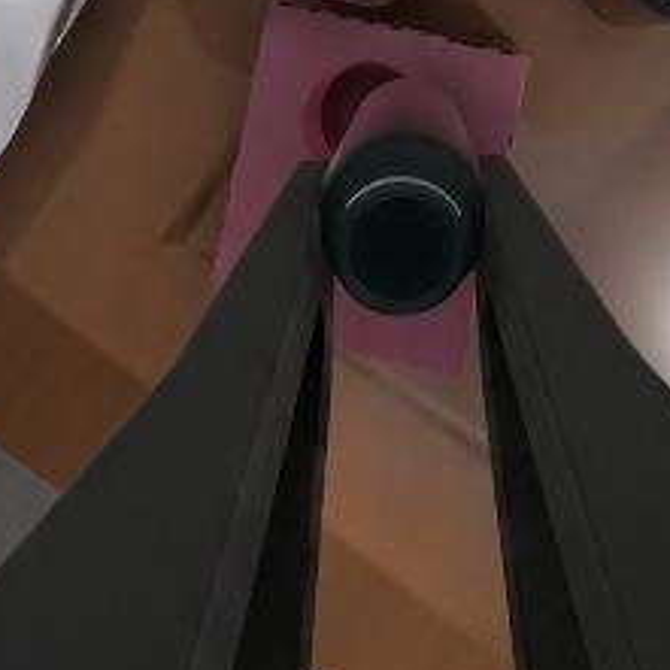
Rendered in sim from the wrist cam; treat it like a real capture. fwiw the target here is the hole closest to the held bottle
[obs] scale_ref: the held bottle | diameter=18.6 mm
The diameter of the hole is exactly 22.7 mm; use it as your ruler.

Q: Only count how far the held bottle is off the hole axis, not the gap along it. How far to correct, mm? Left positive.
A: 8.3 mm
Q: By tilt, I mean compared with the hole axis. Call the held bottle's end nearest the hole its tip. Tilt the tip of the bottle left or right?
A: Right
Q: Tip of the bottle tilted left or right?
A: Left
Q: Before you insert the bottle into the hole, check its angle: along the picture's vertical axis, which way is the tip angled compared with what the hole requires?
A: Up
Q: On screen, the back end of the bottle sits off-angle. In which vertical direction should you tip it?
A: Up
